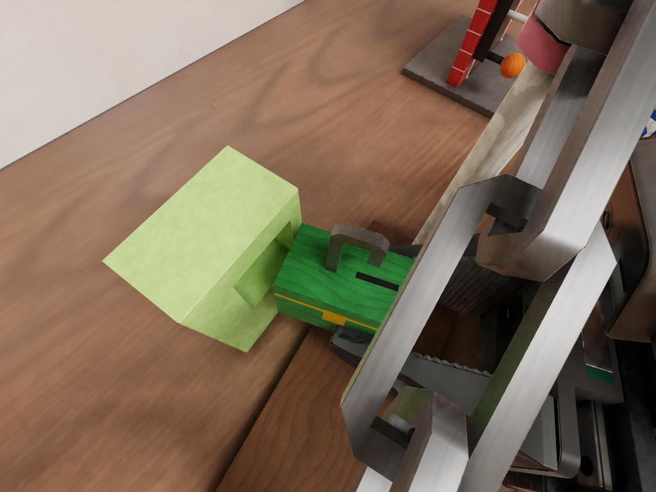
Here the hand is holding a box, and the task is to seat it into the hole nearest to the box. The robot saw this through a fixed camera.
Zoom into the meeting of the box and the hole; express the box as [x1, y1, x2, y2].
[160, 140, 430, 410]
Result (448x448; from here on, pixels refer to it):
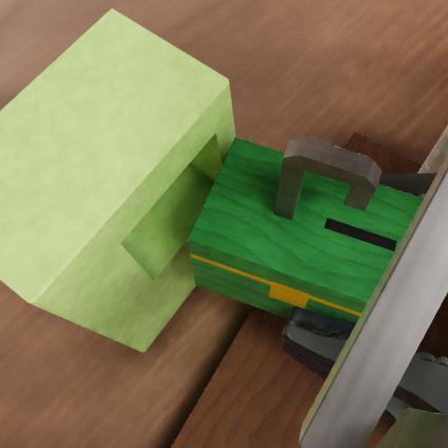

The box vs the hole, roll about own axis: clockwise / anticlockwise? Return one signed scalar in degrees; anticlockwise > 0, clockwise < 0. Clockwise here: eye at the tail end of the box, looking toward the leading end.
-7

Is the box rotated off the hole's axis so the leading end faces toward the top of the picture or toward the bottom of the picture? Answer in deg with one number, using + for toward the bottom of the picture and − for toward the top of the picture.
+15

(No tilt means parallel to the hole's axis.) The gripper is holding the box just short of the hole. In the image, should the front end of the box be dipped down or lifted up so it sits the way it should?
up

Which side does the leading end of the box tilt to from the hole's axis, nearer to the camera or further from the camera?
nearer

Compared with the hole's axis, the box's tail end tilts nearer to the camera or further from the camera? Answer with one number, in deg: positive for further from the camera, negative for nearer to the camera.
+5

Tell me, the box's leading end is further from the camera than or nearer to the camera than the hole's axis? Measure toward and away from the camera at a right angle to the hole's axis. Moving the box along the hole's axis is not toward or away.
further

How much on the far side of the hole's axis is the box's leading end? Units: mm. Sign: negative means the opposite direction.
+2.0

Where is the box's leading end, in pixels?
[213, 214]

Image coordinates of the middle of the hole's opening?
[182, 212]

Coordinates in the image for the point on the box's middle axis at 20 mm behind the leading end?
[281, 237]

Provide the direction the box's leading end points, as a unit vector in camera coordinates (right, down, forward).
[-0.95, -0.31, 0.09]

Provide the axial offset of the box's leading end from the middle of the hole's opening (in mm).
7.2

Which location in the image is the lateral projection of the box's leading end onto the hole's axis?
[202, 226]

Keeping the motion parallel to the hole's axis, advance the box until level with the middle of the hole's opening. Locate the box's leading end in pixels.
[193, 200]
